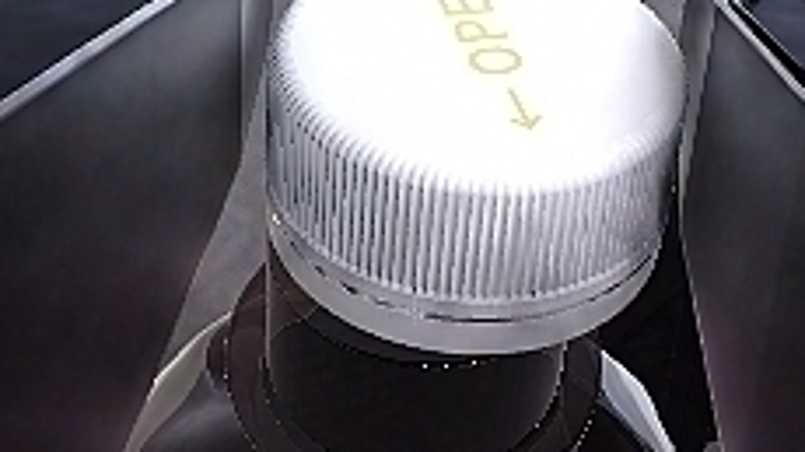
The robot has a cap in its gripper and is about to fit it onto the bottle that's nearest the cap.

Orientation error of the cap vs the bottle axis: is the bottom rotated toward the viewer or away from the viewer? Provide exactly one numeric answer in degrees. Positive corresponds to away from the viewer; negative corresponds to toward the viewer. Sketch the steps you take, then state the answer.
Bottom at (465, 209)
10 mm back along its center line: (475, 103)
If it were straight, that would be at (476, 113)
The difference has a component of 10.1 px away from the viewer
At about 9.46 px/mm, that's 10.1 / 9.46 = 1.1 mm
Its tail end leans asin(1.1 / 10) = 6° that way, so its bottom points toward the viewer
Answer: -6

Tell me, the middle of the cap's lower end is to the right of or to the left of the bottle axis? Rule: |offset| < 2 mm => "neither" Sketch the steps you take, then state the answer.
Bottom at (465, 209), bottle at (426, 235)
Gap along the axis ≈ 3.6 mm
Pushed straight on, it lands at (461, 241)
Its miss has a component of 35.1 px to the right
Scale that way ≈ 12.87 px/mm
Offset = 35.1 / 12.87 = 2.7 mm
Answer: right

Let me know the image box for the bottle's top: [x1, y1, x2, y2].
[267, 125, 581, 367]

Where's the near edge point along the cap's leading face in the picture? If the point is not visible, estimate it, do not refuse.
(452, 356)

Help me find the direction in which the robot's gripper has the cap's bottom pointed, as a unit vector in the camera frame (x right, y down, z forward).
[-0.08, 0.86, 0.50]

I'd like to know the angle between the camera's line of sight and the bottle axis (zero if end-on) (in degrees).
42 deg
